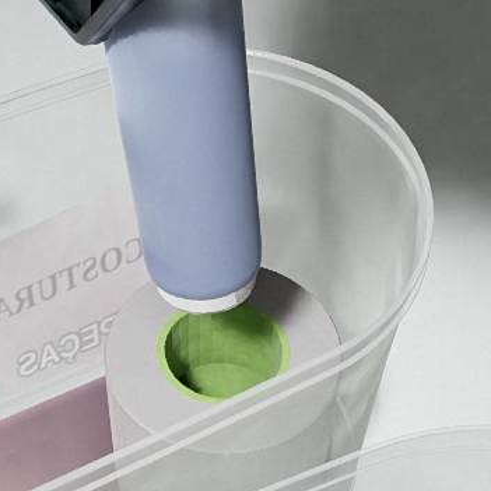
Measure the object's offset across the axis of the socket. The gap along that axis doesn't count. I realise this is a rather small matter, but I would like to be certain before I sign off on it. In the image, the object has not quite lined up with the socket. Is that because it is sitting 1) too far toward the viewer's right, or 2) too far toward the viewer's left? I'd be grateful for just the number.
2
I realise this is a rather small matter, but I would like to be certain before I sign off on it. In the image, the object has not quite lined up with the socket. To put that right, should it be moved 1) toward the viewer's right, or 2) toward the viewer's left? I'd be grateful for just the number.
1
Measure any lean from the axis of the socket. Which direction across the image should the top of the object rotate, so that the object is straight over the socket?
Right
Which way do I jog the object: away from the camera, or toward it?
away
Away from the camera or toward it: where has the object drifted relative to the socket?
Toward it
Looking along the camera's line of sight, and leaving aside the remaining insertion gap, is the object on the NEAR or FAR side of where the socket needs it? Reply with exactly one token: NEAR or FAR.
NEAR
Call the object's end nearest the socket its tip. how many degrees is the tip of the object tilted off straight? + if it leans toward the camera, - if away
+5°
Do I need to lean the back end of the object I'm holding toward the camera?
Yes.
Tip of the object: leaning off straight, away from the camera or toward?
Toward
